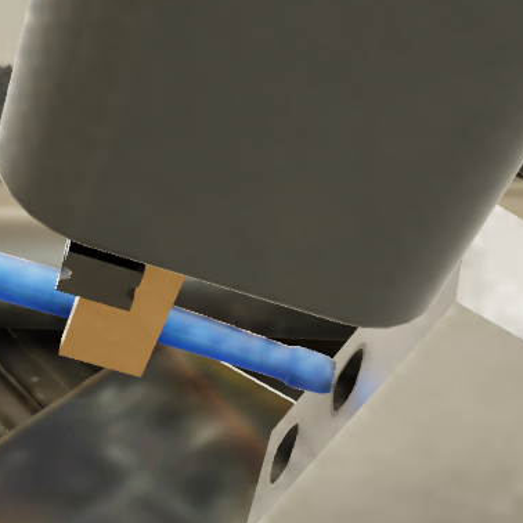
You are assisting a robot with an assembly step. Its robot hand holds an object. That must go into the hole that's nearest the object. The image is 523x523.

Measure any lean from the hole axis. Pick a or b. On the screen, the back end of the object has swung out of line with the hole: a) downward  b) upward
a

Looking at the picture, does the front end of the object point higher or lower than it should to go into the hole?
higher

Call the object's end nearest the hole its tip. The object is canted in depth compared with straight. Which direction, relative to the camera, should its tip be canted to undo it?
Toward the camera
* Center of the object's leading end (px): (336, 378)
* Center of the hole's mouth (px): (346, 380)
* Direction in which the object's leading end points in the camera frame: [0.91, 0.27, 0.31]
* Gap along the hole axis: 1.9 mm
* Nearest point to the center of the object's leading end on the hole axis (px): (337, 375)
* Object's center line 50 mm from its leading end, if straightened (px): (67, 235)
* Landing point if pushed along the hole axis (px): (345, 383)
